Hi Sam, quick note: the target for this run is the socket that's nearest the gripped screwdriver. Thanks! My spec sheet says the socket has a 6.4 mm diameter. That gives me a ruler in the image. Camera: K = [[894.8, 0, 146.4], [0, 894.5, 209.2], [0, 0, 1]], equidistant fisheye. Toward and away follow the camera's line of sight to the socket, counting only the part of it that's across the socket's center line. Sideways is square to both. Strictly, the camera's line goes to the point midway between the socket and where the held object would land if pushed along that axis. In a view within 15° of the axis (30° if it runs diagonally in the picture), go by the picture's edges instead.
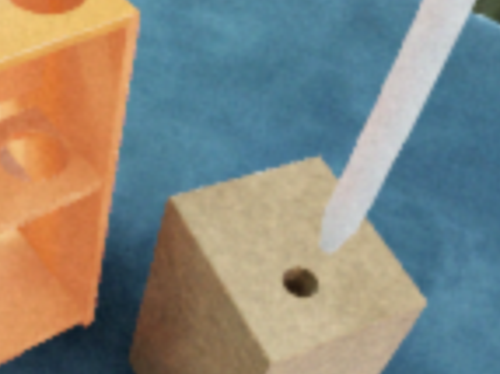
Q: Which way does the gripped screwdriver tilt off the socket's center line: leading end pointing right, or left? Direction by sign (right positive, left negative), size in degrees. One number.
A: -1.5
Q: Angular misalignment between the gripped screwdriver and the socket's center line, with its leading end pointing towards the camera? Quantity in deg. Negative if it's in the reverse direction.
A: +1.4
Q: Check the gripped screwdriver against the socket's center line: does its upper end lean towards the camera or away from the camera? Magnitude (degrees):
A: Away, 1.4°
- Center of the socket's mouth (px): (300, 282)
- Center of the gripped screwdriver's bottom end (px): (327, 246)
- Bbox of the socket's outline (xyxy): [282, 267, 318, 298]
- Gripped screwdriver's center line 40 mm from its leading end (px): (425, 49)
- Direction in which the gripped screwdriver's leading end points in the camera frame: [-0.17, 0.65, 0.74]
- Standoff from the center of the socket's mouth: 10 mm
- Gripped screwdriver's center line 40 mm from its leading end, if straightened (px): (416, 50)
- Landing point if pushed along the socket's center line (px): (309, 284)
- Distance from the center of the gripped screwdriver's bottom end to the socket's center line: 2 mm
